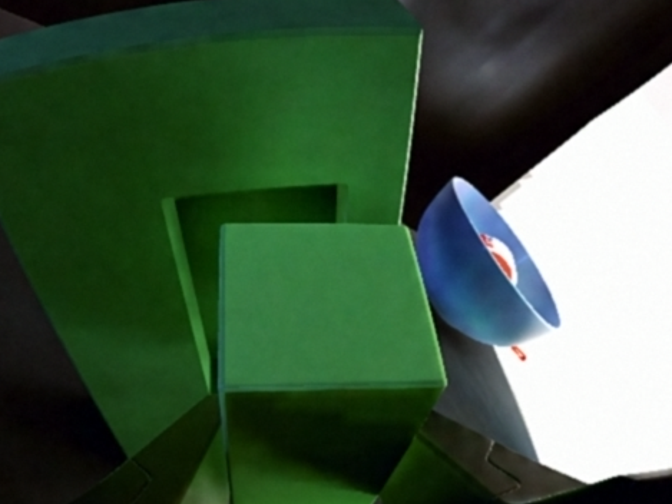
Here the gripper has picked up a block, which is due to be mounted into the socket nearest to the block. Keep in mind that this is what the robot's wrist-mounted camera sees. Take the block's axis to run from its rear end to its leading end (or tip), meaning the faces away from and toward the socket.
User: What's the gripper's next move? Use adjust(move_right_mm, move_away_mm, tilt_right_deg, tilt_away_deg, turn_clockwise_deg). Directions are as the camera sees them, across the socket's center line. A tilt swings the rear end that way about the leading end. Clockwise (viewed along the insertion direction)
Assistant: adjust(-6.9, 9.1, 1, -5, -5)
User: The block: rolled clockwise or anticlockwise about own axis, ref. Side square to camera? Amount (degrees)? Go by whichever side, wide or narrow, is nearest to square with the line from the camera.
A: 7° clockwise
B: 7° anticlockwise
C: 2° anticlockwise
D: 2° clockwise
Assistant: A
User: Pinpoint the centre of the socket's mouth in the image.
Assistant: [265, 309]
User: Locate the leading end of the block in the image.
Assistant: [301, 335]
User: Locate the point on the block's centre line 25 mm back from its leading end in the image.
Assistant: [311, 456]
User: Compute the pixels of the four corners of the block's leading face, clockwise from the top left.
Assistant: [220, 221], [408, 223], [350, 405], [231, 408]
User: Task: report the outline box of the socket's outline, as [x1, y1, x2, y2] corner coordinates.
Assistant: [160, 183, 348, 396]
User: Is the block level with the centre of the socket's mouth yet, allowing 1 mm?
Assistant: no
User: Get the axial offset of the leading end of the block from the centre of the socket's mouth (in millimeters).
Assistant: 15.7 mm
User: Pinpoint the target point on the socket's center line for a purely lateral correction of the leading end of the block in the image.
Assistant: [269, 366]
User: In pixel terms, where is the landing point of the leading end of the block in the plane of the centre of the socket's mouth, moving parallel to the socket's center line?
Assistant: [294, 277]
